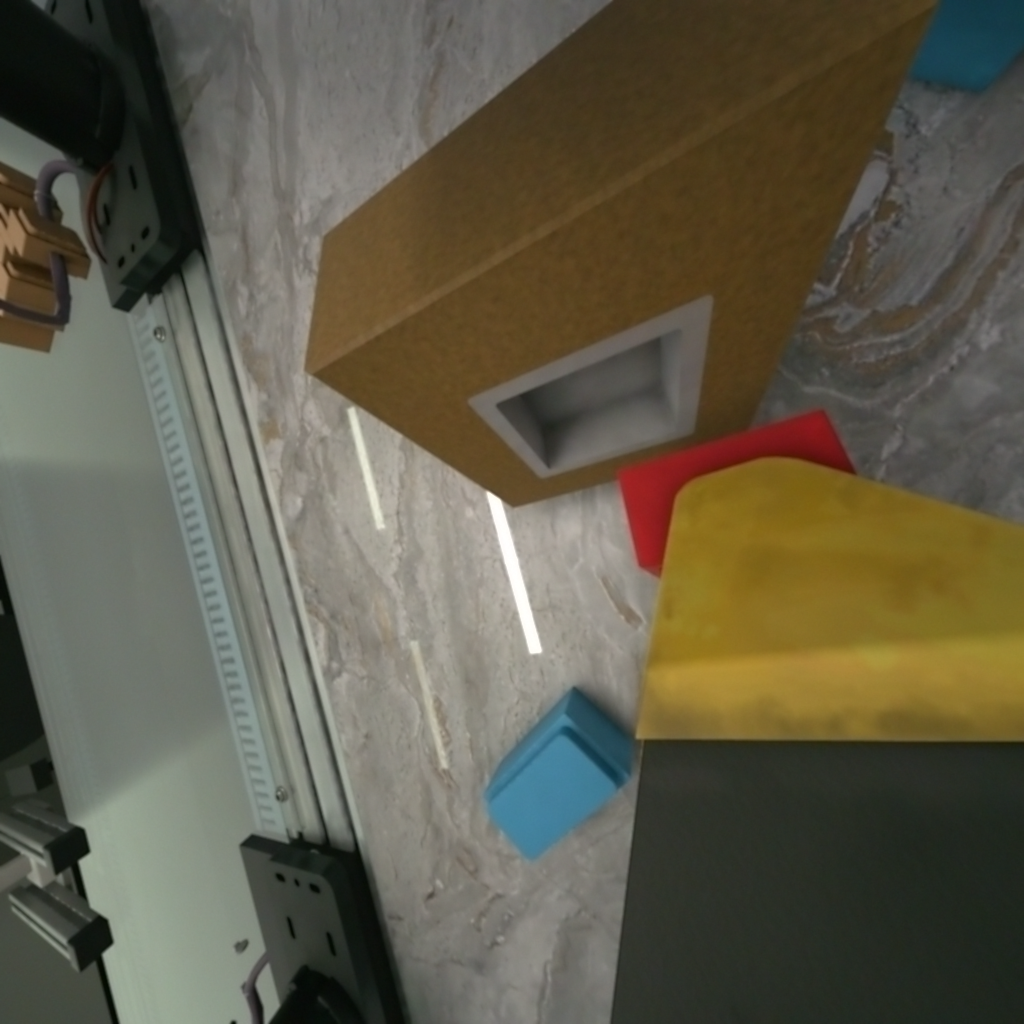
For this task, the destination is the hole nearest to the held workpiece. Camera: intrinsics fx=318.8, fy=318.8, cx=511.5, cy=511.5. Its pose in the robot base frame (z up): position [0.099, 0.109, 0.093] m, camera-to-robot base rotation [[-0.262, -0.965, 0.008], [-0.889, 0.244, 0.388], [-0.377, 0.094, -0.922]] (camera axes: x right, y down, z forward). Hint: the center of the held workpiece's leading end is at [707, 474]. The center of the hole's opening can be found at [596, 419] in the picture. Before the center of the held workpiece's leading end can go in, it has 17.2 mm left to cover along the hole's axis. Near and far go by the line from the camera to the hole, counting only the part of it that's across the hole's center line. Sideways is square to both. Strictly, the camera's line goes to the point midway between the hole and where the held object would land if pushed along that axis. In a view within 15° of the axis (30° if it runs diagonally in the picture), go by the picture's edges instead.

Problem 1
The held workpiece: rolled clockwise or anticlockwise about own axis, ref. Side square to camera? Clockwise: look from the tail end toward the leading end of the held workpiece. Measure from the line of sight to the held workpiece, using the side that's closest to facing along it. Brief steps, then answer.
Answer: Across its leading end, its midline runs from [631, 494] to [800, 449]
Square to the camera, that would run from [632, 496] to [801, 446]
So it's rolled about 5° clockwise
Final answer: clockwise

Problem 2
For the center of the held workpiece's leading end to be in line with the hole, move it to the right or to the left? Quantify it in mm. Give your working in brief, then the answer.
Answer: Leading end at [707, 474], hole at [596, 419]
Gap along the axis ≈ 17.2 mm
Pushed straight in, it lands at [683, 408]
Its miss has a component of 87.2 px to the right
Scale that way ≈ 4.75 px/mm
Offset = 87.2 / 4.75 = 18.4 mm
Final answer: 18.4 mm left

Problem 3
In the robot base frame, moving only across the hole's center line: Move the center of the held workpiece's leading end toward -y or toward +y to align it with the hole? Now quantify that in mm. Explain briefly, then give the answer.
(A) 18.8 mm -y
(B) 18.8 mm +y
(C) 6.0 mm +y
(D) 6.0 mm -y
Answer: Move to the right ≈ -18.4 mm, along [0.02, -1.00, 0.04]
Move away from the viewer ≈ -8.9 mm, along [-0.36, -0.05, -0.93]
y: -18.4 × -1.0 + -8.9 × -0.05 = 18.8 mm
Final answer: B

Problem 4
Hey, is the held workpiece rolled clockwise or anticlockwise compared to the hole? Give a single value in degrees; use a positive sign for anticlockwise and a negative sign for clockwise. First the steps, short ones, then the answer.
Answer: Across its leading end, its midline runs from [631, 494] to [800, 449]
Matched to the hole, that would run from [630, 492] to [798, 452]
So it's rolled about 5° anticlockwise
Final answer: 5

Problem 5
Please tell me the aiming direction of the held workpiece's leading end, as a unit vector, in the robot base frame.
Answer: [0.93, -0.01, -0.36]

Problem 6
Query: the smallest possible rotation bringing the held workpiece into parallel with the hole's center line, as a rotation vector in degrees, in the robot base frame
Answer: [0, 0, 1]

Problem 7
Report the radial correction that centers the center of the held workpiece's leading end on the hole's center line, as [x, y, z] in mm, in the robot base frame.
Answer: [2.9, 18.8, 7.5]

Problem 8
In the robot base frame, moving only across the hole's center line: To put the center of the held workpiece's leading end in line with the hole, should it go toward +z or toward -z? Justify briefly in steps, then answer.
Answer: Move to the right ≈ -18.4 mm, along [0.02, -1.00, 0.04]
Move away from the viewer ≈ -8.9 mm, along [-0.36, -0.05, -0.93]
z: -18.4 × 0.04 + -8.9 × -0.93 = 7.5 mm
Final answer: +z

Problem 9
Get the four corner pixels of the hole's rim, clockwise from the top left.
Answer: [493, 404], [682, 326], [677, 431], [549, 469]

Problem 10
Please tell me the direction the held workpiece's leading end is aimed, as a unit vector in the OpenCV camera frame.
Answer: [-0.09, -0.94, 0.34]

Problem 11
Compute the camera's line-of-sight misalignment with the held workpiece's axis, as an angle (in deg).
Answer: 71

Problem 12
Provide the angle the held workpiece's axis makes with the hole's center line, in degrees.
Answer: 1
